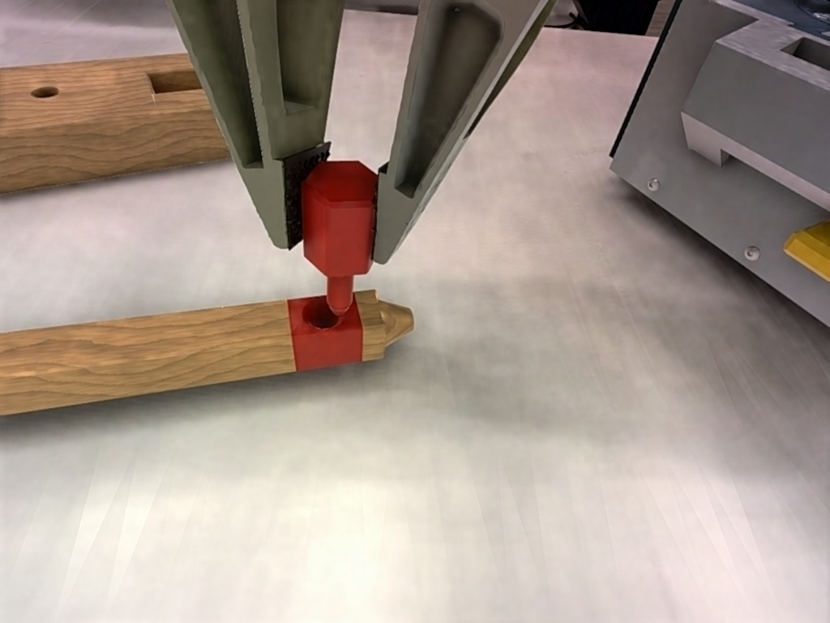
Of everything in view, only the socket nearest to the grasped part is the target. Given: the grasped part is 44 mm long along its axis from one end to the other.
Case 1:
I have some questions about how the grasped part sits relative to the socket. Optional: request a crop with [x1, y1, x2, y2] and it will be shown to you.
[250, 190, 420, 360]
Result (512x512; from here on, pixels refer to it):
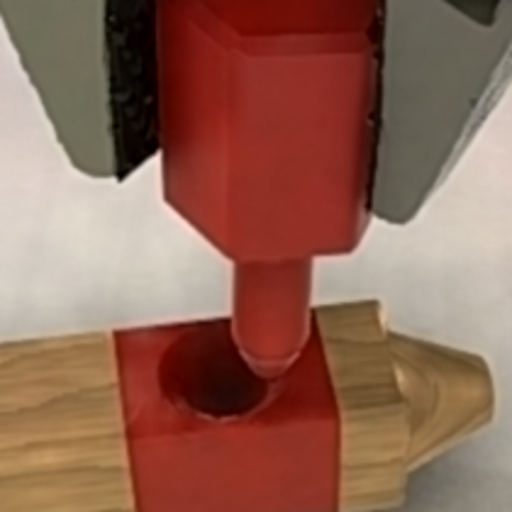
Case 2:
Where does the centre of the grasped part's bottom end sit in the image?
(268, 367)
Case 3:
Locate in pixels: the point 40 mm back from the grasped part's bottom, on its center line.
(284, 16)
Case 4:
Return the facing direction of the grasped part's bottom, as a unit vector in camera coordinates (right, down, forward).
[-0.14, 0.65, 0.74]
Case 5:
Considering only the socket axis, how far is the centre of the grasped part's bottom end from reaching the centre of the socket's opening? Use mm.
3.3 mm
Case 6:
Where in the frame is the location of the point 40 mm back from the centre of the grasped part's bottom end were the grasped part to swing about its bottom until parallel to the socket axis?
(257, 3)
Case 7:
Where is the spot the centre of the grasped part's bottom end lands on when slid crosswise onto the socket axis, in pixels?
(222, 346)
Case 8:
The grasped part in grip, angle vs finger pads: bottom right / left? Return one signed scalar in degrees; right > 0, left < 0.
-1
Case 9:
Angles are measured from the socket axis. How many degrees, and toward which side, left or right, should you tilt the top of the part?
3 degrees, left
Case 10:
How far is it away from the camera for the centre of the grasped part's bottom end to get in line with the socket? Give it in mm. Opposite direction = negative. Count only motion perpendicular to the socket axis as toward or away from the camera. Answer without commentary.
3.0
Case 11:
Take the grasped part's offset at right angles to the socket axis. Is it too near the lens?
Yes
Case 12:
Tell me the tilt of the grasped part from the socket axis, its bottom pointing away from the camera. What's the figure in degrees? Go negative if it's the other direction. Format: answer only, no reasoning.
2
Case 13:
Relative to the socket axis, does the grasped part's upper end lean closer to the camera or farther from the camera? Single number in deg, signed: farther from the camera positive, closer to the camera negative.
-2
